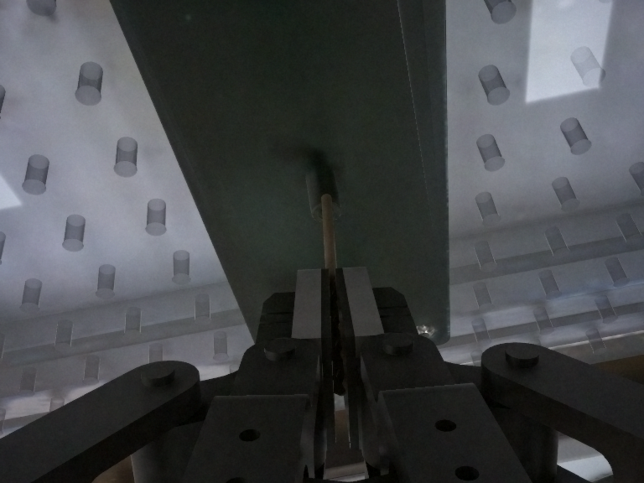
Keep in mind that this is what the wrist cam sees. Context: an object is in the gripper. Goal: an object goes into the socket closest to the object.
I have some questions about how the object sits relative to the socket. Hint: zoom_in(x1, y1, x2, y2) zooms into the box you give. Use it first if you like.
zoom_in(210, 110, 400, 300)
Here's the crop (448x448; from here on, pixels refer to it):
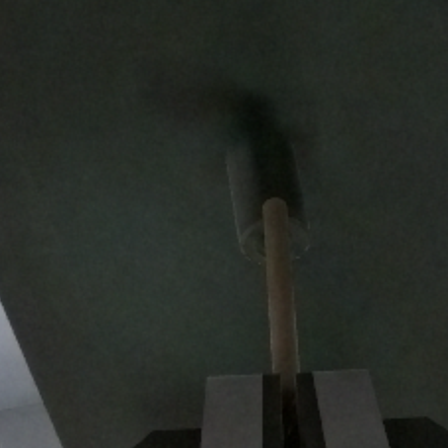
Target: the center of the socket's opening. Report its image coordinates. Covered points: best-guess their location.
(275, 243)
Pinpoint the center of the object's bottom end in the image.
(274, 205)
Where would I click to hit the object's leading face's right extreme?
(286, 204)
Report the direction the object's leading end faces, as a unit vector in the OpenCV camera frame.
[-0.04, -0.65, 0.76]
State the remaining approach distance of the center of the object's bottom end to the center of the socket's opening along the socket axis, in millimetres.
3 mm
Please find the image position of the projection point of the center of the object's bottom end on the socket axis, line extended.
(279, 262)
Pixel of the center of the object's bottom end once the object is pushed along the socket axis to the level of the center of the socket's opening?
(271, 186)
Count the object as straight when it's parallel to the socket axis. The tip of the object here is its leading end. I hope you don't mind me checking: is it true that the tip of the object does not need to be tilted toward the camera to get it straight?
No
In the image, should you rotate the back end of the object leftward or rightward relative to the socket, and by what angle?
Rightward, 3.8°
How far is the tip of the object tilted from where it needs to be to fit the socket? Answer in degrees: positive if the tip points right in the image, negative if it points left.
+3.8°
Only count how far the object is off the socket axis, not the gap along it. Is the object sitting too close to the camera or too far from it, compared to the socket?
Too close
